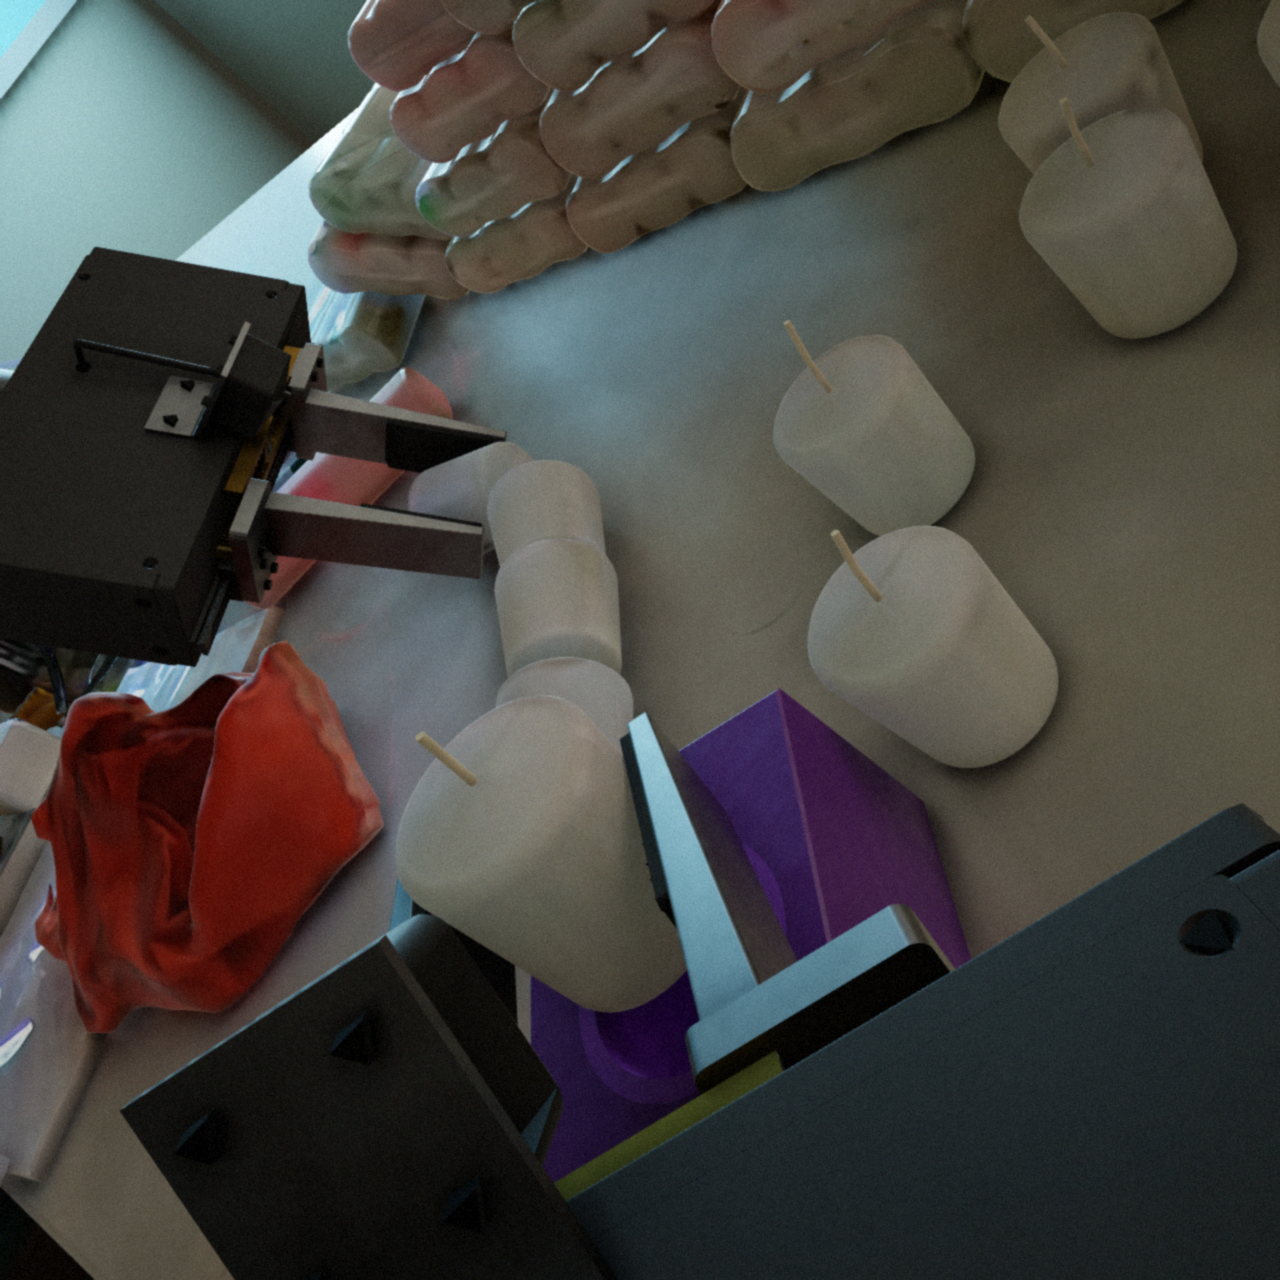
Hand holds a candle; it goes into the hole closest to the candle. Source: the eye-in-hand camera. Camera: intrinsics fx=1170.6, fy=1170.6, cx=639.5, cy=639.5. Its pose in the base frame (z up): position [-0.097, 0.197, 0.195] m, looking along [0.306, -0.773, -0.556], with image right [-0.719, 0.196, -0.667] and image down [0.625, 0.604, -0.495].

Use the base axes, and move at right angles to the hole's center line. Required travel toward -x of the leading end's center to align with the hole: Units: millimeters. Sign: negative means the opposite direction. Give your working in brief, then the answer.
Move toward the bottom of the picture ≈ 3.1 mm, along [0.80, 0.60, 0.00]
Move further from the camera ≈ -5.6 mm, along [0.60, -0.80, 0.00]
x: 3.1 × 0.8 + -5.6 × 0.6 = -0.9 mm
Final answer: 0.9
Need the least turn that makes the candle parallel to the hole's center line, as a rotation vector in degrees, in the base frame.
[-4, 8, 0]
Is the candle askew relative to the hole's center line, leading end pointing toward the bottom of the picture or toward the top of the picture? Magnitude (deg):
9 degrees down
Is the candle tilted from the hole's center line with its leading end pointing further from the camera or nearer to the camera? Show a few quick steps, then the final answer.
If it were straight, the candle would be seen about 49° from end-on
It's seen about 48° from end-on
Its rear end leans 49 - 48 = 1° nearer to the camera, so its leading end points further from the camera
Final answer: Further
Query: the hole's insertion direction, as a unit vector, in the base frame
[0.00, 0.00, -1.00]
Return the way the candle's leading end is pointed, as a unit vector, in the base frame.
[0.14, 0.07, -0.99]
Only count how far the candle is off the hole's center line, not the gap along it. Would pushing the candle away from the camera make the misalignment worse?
Yes
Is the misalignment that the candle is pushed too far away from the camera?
Yes
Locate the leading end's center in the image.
(640, 923)
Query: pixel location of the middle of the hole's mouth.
(676, 962)
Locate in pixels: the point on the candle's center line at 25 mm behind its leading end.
(551, 848)
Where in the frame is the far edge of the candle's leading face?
(585, 894)
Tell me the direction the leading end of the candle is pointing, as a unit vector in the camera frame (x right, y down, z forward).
[0.58, 0.61, 0.54]
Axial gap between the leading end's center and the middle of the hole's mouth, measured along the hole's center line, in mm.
6.2 mm
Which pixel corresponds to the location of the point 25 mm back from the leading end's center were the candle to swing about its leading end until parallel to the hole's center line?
(537, 867)
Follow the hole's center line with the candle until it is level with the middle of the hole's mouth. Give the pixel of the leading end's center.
(664, 936)
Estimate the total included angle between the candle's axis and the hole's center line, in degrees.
9
